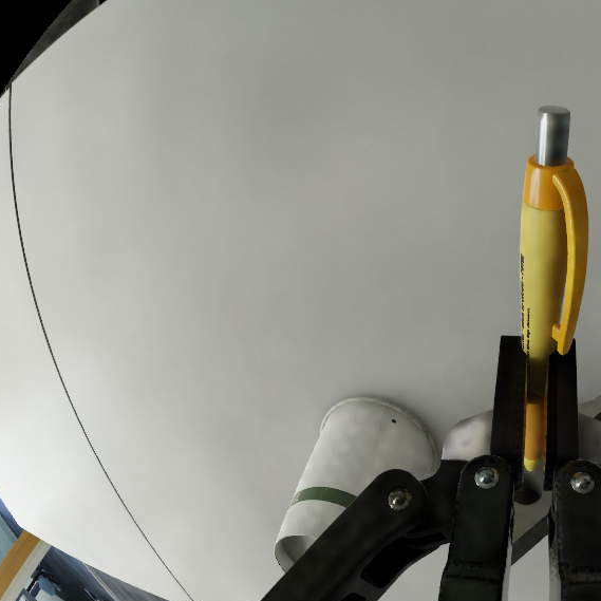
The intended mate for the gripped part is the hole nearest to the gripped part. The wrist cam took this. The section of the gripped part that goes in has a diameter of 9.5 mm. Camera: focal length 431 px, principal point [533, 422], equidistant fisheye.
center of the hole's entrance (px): [525, 488]
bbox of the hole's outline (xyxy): [508, 473, 542, 504]
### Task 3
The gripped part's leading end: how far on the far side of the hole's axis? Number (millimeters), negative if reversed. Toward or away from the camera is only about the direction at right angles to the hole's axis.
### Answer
4
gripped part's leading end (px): [531, 467]
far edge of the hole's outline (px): [526, 473]
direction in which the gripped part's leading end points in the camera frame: [-0.03, 0.52, 0.85]
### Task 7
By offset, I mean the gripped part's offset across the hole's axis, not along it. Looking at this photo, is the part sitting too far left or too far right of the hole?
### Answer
It's sitting too far right.
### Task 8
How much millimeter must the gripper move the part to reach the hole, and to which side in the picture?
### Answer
2 mm to the left
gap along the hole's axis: 13 mm
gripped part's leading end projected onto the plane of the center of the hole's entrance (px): [530, 479]
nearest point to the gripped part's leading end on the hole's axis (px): [526, 476]
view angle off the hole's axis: 22 deg
